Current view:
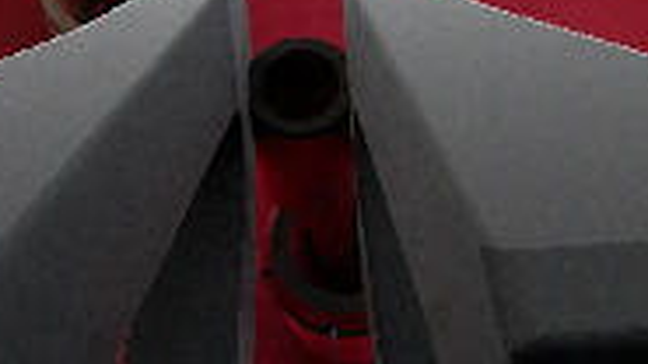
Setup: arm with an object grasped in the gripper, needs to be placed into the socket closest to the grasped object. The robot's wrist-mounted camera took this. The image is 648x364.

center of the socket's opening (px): (344, 238)
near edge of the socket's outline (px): (351, 294)
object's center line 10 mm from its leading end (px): (303, 114)
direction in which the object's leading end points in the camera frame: [0.04, 0.64, 0.77]
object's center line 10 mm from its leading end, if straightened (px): (303, 121)
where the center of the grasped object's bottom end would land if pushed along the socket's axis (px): (313, 195)

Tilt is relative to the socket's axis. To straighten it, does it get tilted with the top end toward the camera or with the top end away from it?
Top toward

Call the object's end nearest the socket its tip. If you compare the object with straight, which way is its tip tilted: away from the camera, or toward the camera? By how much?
Toward the camera, 3 degrees

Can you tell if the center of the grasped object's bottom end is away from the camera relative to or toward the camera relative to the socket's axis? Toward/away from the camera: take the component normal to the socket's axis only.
away

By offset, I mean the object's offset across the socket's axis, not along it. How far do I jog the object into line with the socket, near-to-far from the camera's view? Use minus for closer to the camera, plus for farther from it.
-4.5 mm

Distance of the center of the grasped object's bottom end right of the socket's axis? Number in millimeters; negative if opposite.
-2.3

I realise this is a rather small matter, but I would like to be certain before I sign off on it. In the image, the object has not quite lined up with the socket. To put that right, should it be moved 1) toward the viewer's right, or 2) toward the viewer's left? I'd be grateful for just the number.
1
